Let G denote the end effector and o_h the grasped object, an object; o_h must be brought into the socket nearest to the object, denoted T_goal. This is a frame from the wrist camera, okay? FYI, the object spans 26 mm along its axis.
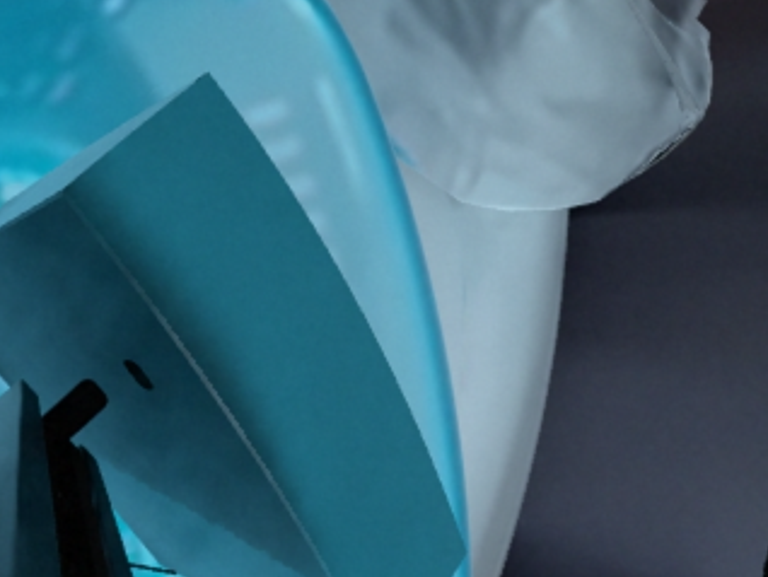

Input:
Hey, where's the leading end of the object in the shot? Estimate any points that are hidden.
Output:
x=100, y=387

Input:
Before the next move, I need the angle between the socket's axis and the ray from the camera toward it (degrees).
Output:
68 degrees

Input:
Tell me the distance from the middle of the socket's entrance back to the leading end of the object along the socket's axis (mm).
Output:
5.6 mm

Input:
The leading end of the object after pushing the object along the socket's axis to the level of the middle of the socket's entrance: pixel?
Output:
x=124, y=362

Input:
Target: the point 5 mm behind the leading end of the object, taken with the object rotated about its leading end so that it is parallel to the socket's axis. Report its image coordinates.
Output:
x=77, y=411

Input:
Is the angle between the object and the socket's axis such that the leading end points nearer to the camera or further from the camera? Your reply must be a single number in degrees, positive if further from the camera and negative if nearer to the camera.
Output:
-15

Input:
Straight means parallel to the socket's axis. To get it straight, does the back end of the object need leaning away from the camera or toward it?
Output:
Toward the camera

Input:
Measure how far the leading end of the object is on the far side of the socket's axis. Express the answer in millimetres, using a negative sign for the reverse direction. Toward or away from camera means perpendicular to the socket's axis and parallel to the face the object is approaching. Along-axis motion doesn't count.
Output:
+0.3

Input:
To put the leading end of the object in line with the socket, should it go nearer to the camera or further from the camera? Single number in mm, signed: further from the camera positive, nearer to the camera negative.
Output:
-0.3

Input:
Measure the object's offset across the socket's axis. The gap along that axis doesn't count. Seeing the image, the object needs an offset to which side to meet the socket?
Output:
The right
